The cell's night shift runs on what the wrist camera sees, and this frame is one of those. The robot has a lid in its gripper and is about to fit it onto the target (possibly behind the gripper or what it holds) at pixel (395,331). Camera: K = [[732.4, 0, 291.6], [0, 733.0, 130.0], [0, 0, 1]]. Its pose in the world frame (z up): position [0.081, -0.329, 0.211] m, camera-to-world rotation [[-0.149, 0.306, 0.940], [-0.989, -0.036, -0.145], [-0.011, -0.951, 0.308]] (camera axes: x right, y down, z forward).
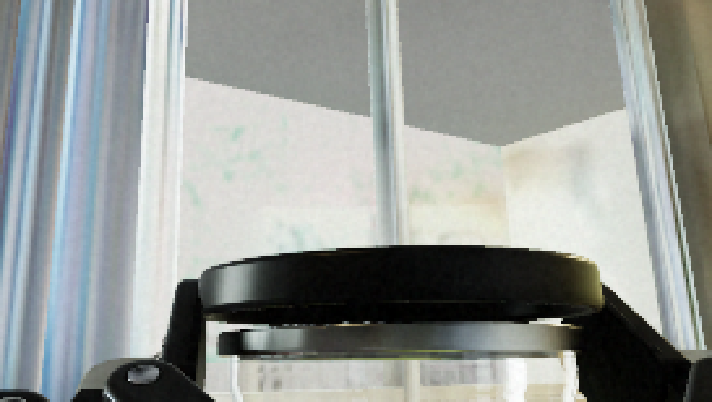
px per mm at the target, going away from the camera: 0.2
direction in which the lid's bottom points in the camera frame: [0.01, 0.95, -0.31]
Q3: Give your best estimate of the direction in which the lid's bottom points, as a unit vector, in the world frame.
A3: [0.00, 0.00, -1.00]
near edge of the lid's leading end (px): (393, 301)
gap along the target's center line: 2.6 mm
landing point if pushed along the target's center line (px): (394, 330)
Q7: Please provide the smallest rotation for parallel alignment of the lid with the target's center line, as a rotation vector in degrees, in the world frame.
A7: [0, 0, 0]
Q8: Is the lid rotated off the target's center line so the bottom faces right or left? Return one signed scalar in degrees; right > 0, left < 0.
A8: 0
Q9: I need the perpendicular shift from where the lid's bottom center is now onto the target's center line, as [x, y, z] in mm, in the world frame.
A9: [5.0, -1.5, 0.0]
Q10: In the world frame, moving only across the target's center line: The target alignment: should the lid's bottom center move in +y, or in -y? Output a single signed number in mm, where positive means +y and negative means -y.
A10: -1.5
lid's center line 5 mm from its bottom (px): (393, 293)
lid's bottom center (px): (394, 317)
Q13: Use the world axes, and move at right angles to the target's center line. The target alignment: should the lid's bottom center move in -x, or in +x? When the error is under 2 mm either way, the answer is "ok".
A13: +x
